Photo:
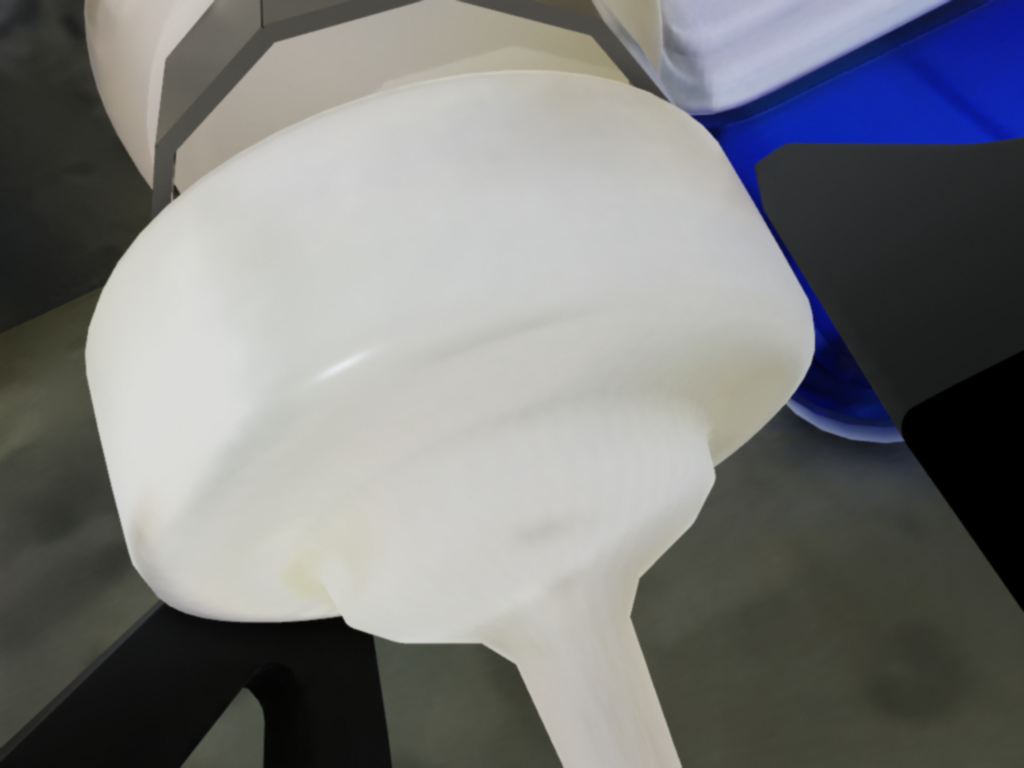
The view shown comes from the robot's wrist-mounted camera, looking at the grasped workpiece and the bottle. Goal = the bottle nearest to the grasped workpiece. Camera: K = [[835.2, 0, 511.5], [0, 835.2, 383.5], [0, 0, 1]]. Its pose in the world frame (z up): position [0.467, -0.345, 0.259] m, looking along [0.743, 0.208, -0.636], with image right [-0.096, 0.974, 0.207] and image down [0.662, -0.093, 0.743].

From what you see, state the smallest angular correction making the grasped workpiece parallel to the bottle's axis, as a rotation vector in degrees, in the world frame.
[11, -13, 0]
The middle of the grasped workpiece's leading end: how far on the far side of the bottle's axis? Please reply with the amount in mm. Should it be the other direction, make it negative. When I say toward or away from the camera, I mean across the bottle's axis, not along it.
-0.1
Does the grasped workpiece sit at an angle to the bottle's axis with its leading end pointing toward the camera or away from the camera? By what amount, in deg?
Toward, 15°
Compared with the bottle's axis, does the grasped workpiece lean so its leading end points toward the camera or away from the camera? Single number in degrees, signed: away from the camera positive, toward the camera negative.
-15
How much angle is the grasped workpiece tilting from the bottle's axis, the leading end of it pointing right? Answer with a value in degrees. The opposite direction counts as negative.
-8
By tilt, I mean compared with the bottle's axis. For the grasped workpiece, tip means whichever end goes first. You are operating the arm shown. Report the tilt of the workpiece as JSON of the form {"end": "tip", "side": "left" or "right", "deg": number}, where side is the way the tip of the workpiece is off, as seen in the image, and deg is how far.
{"end": "tip", "side": "left", "deg": 8}
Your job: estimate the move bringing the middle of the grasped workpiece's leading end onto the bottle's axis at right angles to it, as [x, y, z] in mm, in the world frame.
[0.0, 0.7, 0.0]
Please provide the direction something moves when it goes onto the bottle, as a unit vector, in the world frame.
[0.00, 0.00, -1.00]
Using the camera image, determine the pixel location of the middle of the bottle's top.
(436, 254)
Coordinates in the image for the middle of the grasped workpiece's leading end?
(442, 316)
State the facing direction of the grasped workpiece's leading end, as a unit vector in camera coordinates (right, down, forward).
[-0.36, -0.84, 0.39]
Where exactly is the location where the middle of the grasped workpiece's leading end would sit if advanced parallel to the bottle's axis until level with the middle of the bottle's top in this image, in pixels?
(429, 254)
